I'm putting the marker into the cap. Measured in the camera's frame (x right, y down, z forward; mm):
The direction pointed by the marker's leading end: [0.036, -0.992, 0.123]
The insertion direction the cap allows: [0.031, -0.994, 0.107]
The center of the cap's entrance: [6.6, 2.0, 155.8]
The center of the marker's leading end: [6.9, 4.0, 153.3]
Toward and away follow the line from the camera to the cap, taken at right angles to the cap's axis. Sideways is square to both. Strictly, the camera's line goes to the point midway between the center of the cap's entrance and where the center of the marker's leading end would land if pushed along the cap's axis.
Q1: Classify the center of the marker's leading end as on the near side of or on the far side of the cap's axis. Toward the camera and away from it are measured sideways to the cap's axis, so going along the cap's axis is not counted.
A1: near side

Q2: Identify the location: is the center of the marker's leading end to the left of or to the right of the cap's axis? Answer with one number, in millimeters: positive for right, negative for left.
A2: 0

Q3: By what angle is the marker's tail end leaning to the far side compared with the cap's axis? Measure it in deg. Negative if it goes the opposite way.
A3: -1
